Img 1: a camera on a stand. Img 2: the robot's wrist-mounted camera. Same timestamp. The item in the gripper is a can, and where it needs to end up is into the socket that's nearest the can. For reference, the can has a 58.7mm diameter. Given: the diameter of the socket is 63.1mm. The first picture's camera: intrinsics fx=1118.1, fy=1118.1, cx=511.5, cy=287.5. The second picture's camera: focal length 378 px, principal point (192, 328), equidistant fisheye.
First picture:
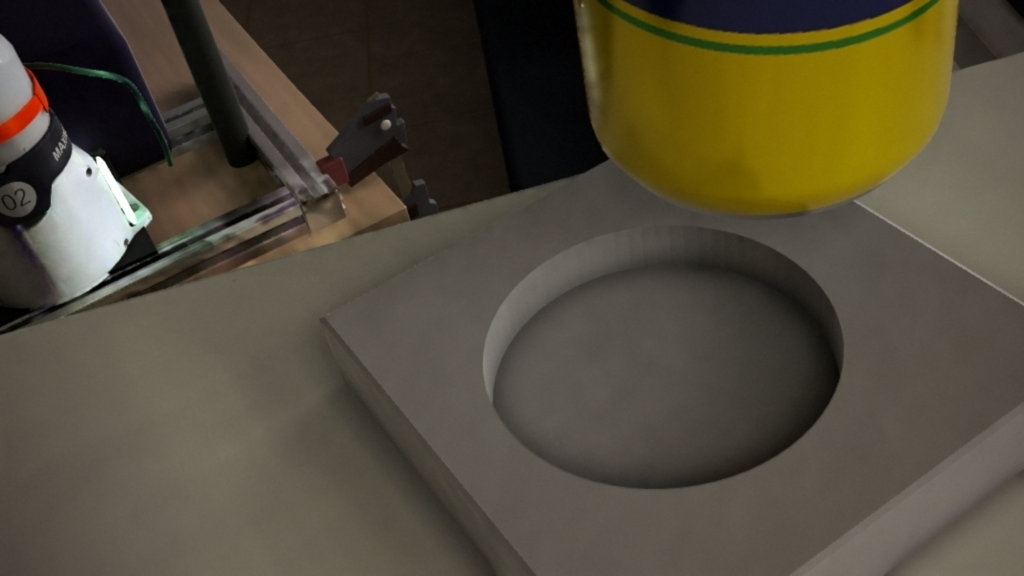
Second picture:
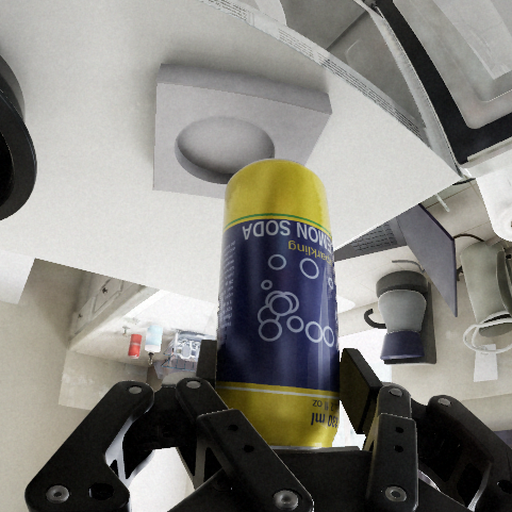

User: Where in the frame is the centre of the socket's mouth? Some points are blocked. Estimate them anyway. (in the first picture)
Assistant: (658, 342)
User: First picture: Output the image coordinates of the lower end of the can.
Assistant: (763, 129)
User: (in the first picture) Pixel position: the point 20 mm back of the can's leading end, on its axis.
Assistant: (761, 27)
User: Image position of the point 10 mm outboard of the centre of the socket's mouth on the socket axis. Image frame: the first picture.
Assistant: (654, 302)
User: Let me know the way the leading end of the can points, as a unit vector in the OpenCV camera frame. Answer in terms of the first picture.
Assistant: [0.16, 0.73, 0.66]
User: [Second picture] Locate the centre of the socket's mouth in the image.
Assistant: (224, 153)
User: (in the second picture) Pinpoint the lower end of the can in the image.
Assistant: (275, 187)
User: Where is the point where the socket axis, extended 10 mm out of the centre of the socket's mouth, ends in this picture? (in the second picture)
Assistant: (223, 164)
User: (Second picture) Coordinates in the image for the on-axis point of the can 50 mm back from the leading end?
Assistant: (277, 260)
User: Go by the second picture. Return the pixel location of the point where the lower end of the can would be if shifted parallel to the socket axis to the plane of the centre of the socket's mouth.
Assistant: (274, 155)
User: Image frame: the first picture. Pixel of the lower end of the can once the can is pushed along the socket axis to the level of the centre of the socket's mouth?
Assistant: (763, 245)
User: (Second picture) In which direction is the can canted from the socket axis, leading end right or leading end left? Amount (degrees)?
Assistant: left, 1 deg
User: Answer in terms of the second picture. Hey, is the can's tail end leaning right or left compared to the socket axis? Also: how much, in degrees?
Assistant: right, 1 deg
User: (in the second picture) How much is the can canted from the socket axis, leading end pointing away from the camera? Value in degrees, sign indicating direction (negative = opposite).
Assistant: 1
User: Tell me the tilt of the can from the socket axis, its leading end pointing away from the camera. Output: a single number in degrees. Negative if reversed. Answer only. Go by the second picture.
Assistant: 1
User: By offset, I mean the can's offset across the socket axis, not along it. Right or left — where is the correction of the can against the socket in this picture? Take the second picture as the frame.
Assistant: Left
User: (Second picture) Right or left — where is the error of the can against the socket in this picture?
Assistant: Right
